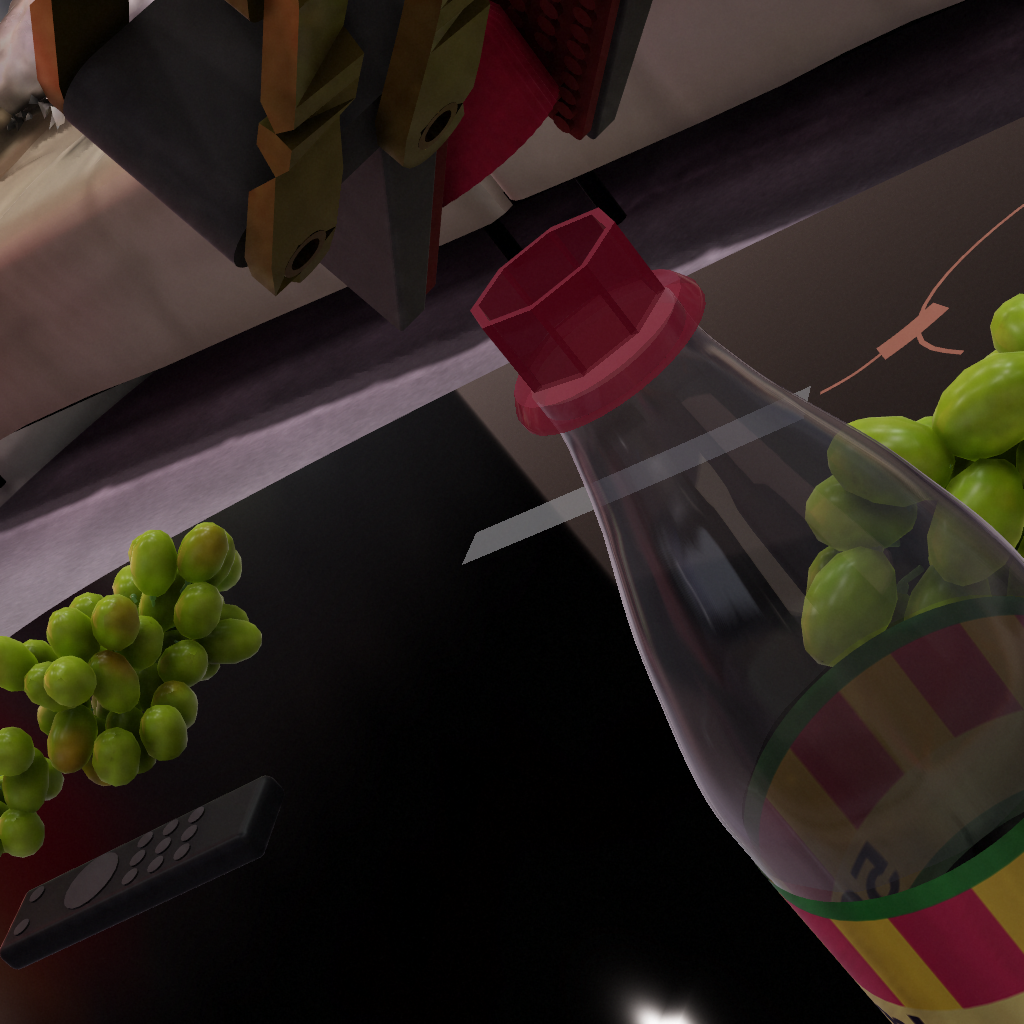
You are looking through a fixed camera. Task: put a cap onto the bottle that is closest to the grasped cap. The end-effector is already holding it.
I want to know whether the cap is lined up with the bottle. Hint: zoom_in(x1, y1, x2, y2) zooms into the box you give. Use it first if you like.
zoom_in(230, 0, 700, 470)
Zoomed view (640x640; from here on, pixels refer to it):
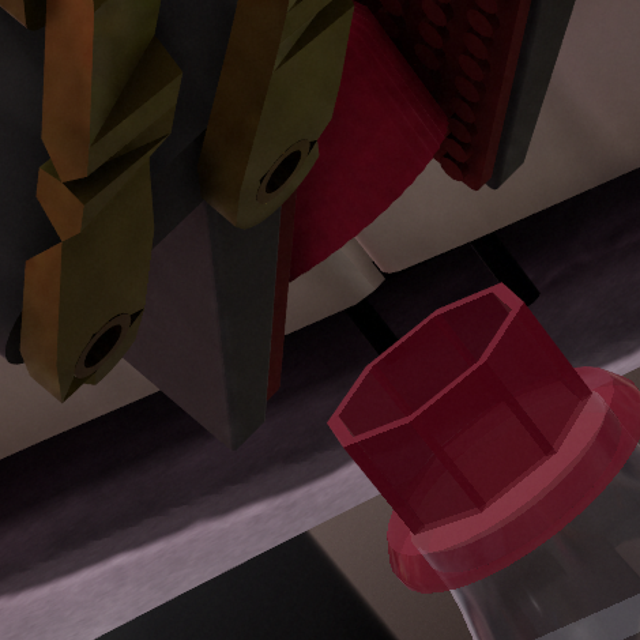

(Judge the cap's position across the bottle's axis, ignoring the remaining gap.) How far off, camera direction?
3 mm too close to the camera.

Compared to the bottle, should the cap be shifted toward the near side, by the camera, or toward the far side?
Toward the far side, 3 mm.

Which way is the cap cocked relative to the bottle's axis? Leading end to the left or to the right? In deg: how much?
1° left
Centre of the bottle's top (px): (423, 363)
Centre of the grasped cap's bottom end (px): (322, 210)
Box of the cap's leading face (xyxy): [200, 111, 448, 312]
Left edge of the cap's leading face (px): (201, 306)
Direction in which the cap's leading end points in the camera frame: [0.59, 0.71, 0.39]
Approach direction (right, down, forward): [0.59, 0.70, 0.39]
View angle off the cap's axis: 76°
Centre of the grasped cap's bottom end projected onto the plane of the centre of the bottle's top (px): (441, 362)
